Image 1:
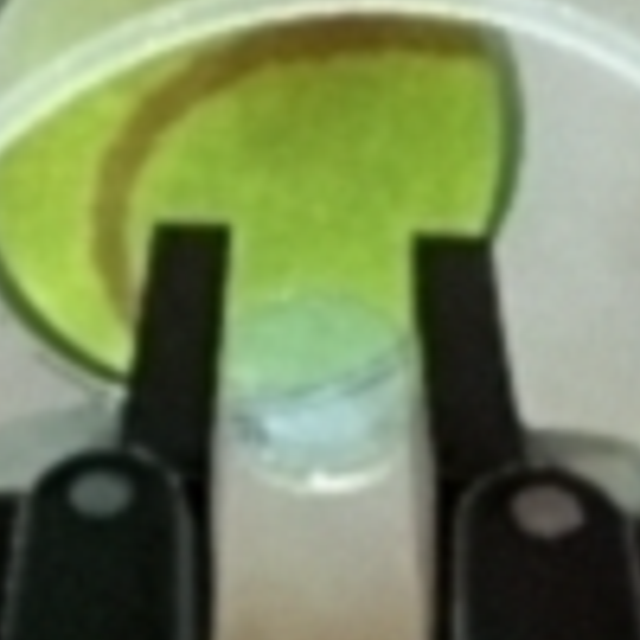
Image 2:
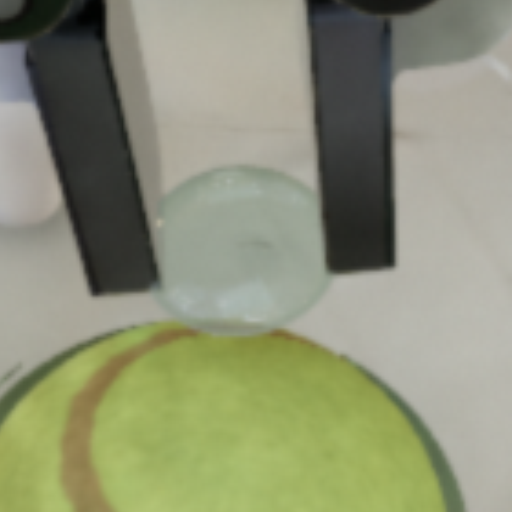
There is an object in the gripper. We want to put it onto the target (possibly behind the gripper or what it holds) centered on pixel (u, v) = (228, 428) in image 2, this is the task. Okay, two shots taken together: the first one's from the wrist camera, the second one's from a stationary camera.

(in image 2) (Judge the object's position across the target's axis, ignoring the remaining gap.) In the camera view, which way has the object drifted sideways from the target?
To the left
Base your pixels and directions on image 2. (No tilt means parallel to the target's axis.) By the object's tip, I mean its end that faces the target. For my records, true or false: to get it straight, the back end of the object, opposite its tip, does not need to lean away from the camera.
False
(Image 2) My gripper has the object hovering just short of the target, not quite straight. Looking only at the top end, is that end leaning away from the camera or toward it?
Toward the camera.
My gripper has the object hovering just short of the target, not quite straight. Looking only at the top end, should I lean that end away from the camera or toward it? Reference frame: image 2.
Away from the camera.
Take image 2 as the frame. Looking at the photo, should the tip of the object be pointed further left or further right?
It should be pointed further left.
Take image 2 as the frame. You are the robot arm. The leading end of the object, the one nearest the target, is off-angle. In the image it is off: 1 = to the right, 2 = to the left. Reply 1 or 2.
1
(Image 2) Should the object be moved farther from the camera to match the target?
No
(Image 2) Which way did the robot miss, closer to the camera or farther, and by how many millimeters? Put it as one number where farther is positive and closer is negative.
+3.4 mm
